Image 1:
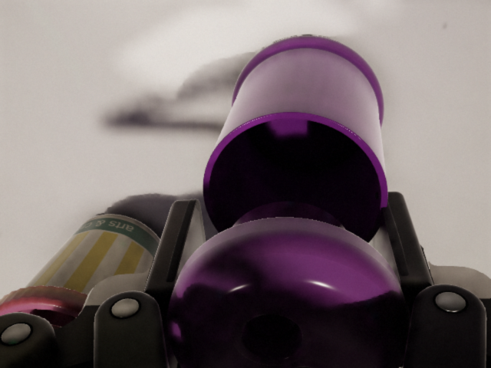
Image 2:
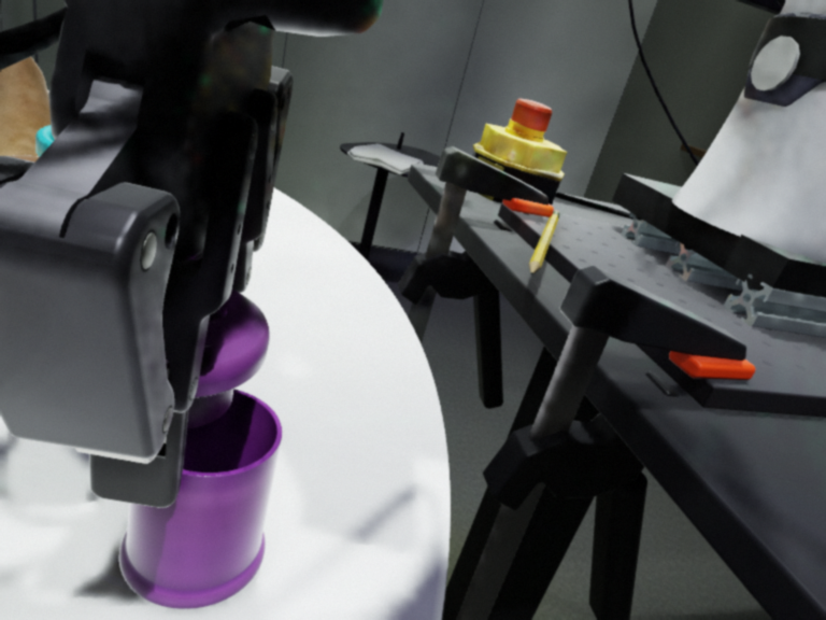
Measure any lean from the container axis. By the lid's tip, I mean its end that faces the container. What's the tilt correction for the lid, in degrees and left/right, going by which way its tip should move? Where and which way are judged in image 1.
4° right
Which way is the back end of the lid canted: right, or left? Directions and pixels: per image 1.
It's canted right.
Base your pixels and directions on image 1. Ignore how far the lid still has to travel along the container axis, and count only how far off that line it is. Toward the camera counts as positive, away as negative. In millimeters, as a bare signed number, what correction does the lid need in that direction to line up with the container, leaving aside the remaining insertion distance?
10
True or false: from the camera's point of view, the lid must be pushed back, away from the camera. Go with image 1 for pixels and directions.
False
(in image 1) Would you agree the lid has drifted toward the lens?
No
